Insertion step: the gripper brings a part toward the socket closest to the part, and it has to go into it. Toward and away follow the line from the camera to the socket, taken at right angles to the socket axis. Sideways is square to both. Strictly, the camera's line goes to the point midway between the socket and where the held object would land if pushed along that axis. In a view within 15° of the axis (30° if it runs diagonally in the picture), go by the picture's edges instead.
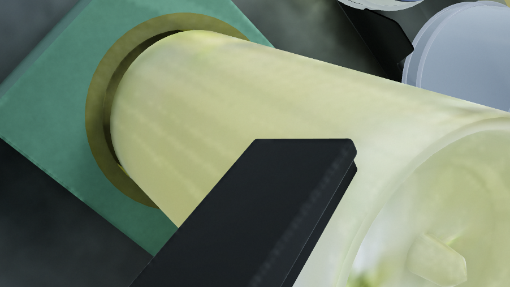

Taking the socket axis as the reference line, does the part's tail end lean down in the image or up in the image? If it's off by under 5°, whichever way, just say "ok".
ok

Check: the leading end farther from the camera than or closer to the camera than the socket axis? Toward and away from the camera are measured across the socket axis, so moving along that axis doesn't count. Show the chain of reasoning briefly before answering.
Leading end at [193, 116], socket at [186, 114]
Gap along the axis ≈ 12.6 mm
Pushed straight in, it lands at [184, 112]
Its miss has a component of 2.8 px closer to the camera
Scale that way ≈ 2.14 px/mm
Offset = 2.8 / 2.14 = 1.3 mm
Final answer: closer

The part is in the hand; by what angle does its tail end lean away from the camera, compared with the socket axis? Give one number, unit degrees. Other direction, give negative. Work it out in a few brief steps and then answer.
If it were straight, the part would be seen about 20° from end-on
It's seen about 28° from end-on
Its tail end leans 28 - 20 = 8° farther from the camera, so its leading end points closer to the camera
Final answer: 8

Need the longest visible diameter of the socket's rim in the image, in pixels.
168

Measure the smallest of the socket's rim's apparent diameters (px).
158

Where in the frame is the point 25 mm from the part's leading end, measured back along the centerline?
[219, 131]

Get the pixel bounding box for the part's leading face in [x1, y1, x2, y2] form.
[109, 30, 267, 196]

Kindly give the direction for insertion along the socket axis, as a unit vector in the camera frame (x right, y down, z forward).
[-0.37, -0.16, 0.91]

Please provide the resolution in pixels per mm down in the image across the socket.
2.3

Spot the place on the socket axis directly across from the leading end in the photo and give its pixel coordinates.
[195, 118]
